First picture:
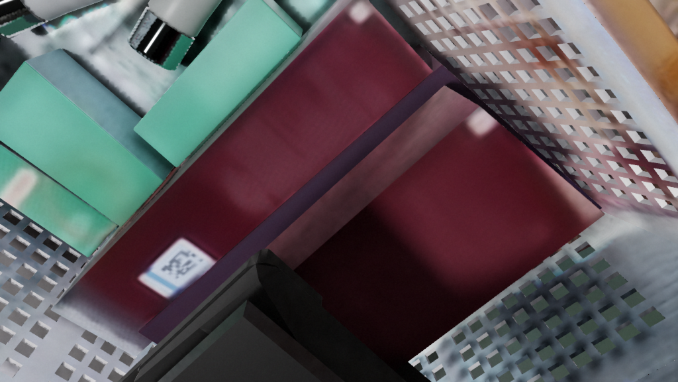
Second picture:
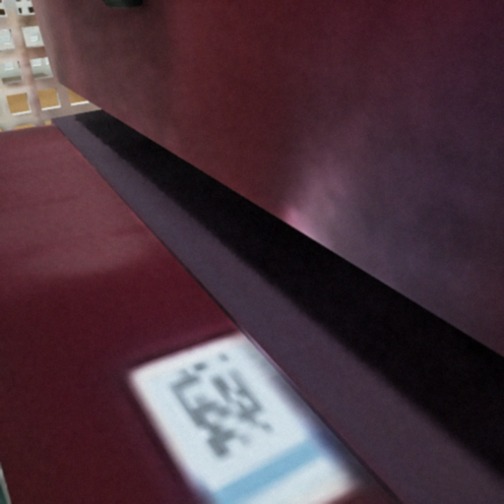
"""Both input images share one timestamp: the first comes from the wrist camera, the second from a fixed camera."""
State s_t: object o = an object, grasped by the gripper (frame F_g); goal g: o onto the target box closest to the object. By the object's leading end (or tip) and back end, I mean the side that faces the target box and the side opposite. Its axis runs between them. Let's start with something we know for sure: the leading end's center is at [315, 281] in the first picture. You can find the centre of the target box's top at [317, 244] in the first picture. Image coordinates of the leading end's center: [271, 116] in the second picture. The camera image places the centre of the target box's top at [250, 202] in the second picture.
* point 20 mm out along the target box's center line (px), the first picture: [316, 267]
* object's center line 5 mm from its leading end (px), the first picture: [314, 286]
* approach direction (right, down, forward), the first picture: [-0.03, -0.43, 0.90]
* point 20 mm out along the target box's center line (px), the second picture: [250, 128]
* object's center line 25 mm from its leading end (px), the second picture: [260, 3]
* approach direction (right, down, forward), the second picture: [-0.01, 0.87, 0.50]
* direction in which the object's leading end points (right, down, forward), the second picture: [0.12, 0.85, 0.51]
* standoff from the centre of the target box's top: 23.5 mm
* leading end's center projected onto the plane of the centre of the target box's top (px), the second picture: [269, 206]
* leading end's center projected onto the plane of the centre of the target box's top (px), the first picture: [315, 253]

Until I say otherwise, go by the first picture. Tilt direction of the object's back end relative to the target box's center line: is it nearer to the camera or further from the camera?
nearer

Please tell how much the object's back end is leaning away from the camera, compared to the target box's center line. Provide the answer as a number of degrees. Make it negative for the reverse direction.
-6.7

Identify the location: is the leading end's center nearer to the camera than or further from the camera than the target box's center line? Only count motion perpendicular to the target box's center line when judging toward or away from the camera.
further

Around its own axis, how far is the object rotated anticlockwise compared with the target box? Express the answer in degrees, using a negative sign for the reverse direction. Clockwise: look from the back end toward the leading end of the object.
0.6

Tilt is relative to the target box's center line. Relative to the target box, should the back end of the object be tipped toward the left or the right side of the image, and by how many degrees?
Toward the right side, 2.2 degrees

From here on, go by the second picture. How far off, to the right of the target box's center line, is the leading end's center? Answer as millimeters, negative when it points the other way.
5.1

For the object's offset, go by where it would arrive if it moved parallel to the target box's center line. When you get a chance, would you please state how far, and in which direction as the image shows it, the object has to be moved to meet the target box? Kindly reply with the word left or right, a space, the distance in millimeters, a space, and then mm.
left 5.1 mm
